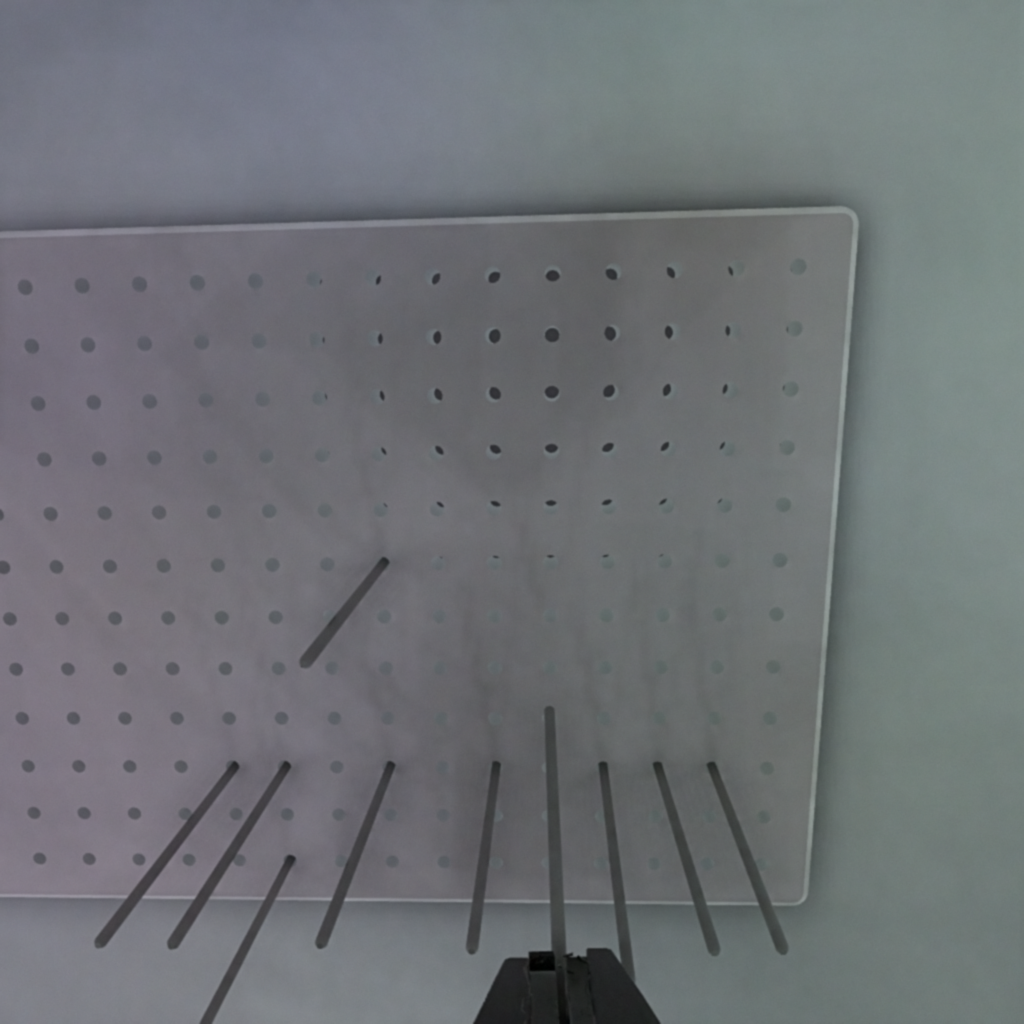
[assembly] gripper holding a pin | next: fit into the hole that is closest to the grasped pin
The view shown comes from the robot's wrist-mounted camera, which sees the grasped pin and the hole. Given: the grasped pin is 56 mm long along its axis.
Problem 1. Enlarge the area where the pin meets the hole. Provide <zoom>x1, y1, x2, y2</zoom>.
<zoom>430, 620, 640, 830</zoom>
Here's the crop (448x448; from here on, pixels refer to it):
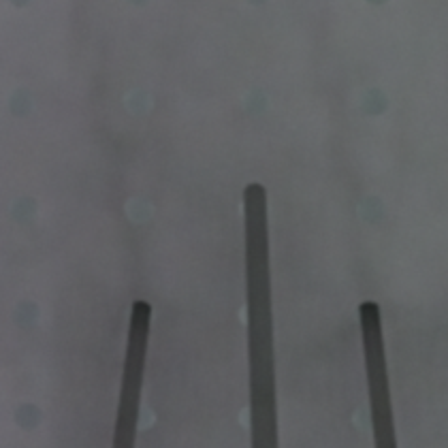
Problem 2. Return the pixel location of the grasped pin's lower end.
(254, 187)
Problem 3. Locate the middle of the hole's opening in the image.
(255, 101)
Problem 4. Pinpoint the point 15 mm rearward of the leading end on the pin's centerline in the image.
(260, 325)
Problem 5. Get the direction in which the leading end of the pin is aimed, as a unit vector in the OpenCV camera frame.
[0.02, -0.40, 0.92]
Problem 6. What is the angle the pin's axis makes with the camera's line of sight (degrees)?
37
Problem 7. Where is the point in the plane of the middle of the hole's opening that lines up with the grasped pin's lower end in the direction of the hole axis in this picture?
(254, 105)
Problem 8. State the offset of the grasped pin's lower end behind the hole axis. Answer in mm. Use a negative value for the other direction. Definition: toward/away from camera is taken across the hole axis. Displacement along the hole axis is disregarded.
0.4
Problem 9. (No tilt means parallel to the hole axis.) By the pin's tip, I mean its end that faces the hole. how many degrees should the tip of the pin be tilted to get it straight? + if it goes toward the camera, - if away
-12°
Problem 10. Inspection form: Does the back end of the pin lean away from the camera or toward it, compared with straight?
The back end leans 12° away from the camera.
